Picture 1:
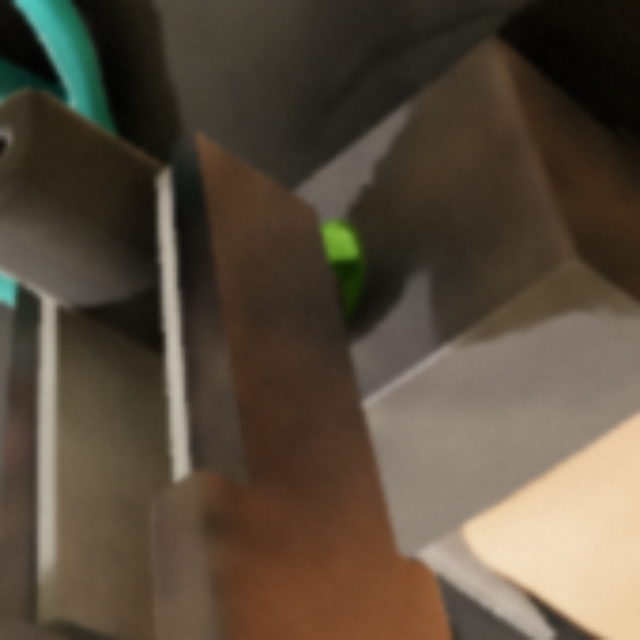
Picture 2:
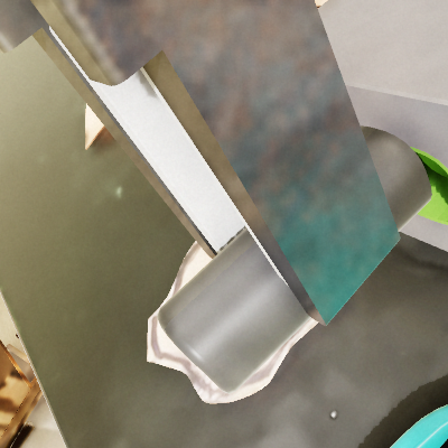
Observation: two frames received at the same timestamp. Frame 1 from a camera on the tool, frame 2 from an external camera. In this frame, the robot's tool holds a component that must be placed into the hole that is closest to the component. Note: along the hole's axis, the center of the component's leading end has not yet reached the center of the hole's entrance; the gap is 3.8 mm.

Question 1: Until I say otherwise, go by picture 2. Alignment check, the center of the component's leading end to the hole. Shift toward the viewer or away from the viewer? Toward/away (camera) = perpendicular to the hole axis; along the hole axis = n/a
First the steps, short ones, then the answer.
Picture 2: leading end at (391, 163), hole at (417, 184)
Picture 1: leading end at (289, 336), hole at (301, 298)
Let g be the gap along the axis, d the offset away from picture 2's camera, and s the offset to the right in picture 2
s ≈ -6.2 mm
In picture 2 it looks 0.4 mm out along the axis: 0.88 g + 0.47 d + 0.01 s = 0.4
In picture 1 it looks 4.9 mm across the axis (down is positive): -0.98 d + 0.19 s = 4.9
Solving: g = 3.8 mm, d = -6.2 mm
=> away
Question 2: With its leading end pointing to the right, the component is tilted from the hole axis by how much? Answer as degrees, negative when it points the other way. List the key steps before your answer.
Leading end at (391, 163)
30 mm back along its center line: (275, 275)
If it were straight, that would be at (278, 278)
The difference has a component of 4.5 px to the left
At about 5.96 px/mm, that's 4.5 / 5.96 = 0.8 mm
Its rear end leans asin(0.8 / 30) = 2° that way, so its leading end points to the right
=> 2
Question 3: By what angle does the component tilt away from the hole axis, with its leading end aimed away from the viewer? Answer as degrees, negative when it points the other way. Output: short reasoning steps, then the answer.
If it were straight, the component would be seen about 62° from end-on
It's seen about 61° from end-on
Its rear end leans 62 - 61 = 1° toward the viewer, so its leading end points away from the viewer
=> 1
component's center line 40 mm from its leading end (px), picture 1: (46, 193)
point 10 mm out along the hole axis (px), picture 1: (248, 265)
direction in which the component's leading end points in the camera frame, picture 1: [0.67, 0.54, 0.51]
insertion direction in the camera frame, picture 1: [0.68, 0.55, 0.48]
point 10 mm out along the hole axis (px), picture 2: (384, 218)
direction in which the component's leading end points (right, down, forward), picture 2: [0.69, -0.66, 0.29]
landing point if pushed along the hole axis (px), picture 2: (404, 149)
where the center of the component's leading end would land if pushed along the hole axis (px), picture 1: (310, 348)
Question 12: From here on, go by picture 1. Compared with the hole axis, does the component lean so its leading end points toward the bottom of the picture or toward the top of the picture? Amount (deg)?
up, 1 degree
